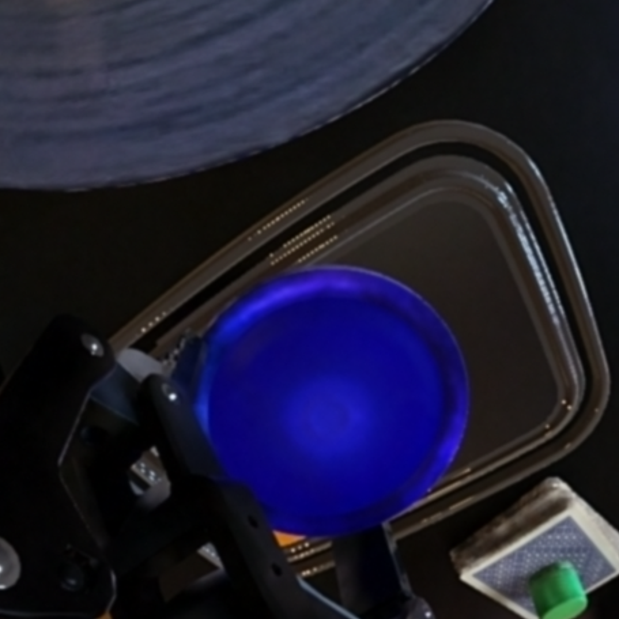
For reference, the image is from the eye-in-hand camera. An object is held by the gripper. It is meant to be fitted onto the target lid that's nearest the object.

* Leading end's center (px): (326, 410)
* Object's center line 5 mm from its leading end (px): (329, 417)
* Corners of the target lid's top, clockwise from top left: (86, 421), (472, 162), (576, 413), (263, 565)
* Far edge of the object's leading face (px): (345, 524)
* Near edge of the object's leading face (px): (300, 267)
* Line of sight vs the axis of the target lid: 38 degrees
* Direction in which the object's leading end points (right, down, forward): [-0.06, -0.42, 0.91]
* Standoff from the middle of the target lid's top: 0.0117 m
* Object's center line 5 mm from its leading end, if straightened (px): (327, 421)
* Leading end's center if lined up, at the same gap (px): (347, 439)
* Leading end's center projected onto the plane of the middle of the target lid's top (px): (324, 389)
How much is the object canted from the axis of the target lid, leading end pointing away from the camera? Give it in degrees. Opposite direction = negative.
+13
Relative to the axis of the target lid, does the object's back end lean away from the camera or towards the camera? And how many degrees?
Towards, 13 degrees
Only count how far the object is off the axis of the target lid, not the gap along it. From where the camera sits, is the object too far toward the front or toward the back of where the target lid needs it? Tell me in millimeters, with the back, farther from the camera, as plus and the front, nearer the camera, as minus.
-12.7 mm
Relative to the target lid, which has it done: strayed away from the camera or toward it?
toward
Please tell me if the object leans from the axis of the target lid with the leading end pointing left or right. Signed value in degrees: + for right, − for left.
-6
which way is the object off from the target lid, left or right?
left
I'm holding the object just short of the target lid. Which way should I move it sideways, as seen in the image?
Right.
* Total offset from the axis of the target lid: 0.0137 m
